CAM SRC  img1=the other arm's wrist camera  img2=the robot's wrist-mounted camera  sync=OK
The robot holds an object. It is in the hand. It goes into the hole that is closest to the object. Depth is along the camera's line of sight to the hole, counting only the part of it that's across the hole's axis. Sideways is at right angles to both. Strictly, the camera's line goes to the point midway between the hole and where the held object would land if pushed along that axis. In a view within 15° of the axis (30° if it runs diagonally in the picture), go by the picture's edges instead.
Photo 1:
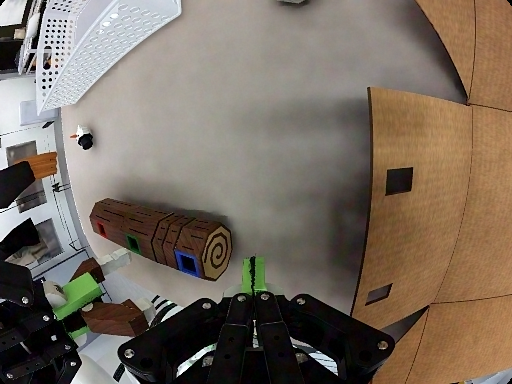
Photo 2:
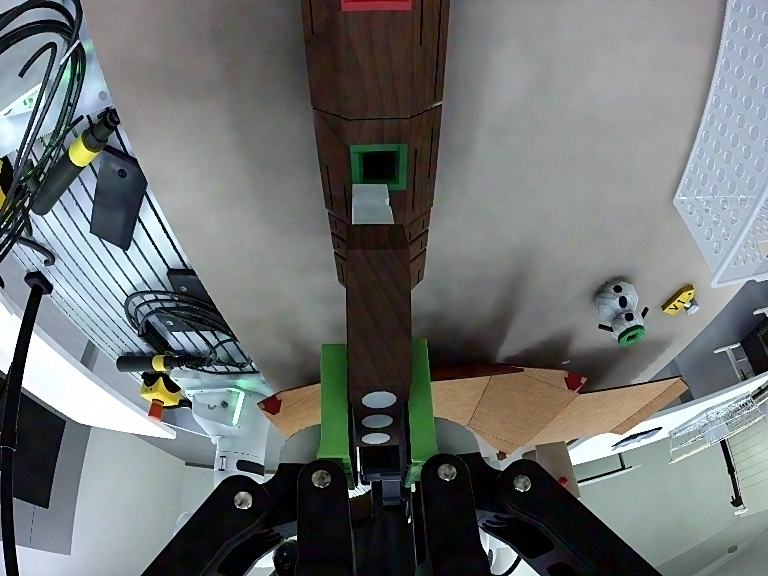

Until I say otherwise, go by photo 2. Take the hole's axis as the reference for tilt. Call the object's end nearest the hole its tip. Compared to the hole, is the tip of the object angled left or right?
Left.
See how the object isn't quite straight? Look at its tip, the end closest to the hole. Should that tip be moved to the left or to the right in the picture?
Right
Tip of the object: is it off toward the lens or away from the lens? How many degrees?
Away from the lens, 8°
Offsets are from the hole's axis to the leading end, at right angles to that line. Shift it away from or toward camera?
Toward
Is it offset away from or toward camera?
Away
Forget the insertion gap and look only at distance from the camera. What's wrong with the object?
Too far from the camera.
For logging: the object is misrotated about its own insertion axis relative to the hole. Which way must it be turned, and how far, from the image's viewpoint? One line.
counterclockwise 4 degrees
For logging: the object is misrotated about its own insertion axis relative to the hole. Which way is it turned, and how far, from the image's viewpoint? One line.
clockwise 4 degrees
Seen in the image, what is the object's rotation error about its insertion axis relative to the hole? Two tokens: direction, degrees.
clockwise 4
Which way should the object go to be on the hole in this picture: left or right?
right
